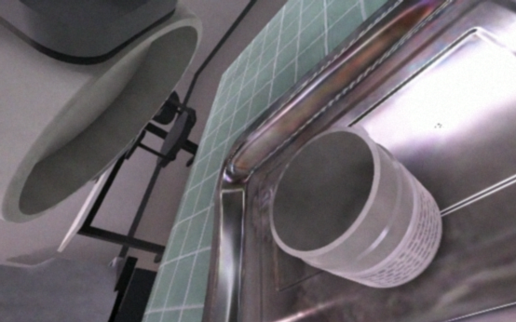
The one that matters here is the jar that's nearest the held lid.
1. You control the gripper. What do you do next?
Swing the held lid's tail end 8° down in the image and 12° closer to the camera, pivoting on its leading end. Shift the held lid 10 mm up in the image and 5 mm closer to the camera. Then slide it straight on.
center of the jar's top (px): (315, 186)
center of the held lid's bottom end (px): (125, 119)
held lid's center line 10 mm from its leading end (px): (77, 85)
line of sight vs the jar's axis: 50°
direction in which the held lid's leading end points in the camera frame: [0.70, 0.59, 0.40]
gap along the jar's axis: 53 mm
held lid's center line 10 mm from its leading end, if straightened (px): (69, 90)
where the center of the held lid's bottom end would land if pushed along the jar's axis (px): (293, 207)
